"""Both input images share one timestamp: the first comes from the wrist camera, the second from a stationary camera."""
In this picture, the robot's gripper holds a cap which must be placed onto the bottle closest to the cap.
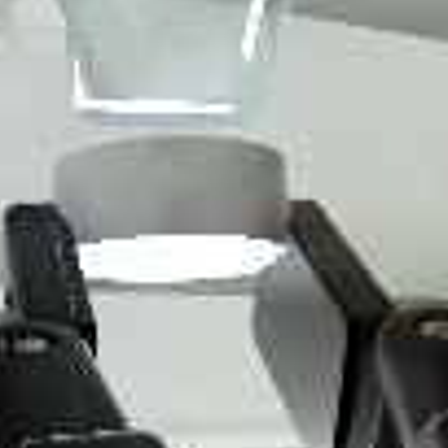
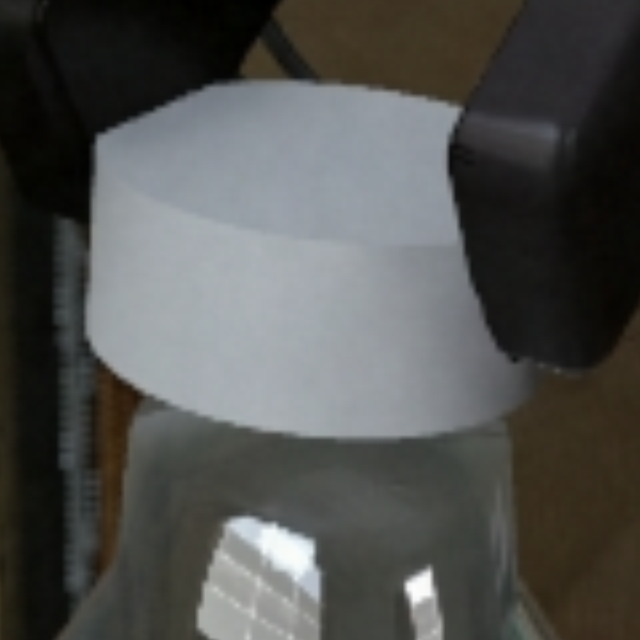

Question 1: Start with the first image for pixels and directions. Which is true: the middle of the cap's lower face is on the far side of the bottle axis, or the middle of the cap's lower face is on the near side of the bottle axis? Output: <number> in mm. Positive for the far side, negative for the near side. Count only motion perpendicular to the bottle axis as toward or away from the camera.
0
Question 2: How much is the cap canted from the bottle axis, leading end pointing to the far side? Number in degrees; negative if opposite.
7
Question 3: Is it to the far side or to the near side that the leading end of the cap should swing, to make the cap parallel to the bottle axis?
Near side
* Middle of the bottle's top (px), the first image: (172, 112)
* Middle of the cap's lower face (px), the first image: (169, 167)
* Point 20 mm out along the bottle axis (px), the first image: (171, 268)
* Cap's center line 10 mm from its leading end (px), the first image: (171, 244)
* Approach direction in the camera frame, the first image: [0.03, -0.98, 0.22]
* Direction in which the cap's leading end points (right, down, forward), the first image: [0.02, -0.94, 0.33]
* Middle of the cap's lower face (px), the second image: (316, 337)
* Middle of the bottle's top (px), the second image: (320, 432)
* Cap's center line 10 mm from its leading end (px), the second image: (332, 187)
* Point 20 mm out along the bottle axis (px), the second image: (330, 148)
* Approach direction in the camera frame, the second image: [-0.01, 0.81, 0.59]
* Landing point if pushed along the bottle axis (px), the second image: (313, 433)
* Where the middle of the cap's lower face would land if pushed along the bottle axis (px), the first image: (169, 112)
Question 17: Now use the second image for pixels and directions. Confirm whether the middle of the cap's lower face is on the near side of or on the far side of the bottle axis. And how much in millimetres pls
0 mm
